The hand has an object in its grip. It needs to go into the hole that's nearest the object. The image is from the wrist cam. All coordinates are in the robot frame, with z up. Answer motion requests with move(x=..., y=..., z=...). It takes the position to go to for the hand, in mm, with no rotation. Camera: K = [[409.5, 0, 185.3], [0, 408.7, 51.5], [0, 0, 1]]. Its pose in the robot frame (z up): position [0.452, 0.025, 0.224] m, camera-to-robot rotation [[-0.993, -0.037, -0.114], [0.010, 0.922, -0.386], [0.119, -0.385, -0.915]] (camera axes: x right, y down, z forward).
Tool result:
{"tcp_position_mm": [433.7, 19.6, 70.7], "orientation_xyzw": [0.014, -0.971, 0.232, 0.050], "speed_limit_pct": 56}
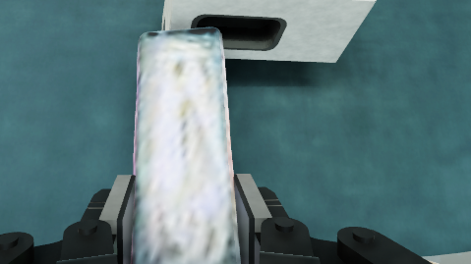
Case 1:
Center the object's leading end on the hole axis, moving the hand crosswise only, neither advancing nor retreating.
move(x=407.5, y=18.6, z=74.0)
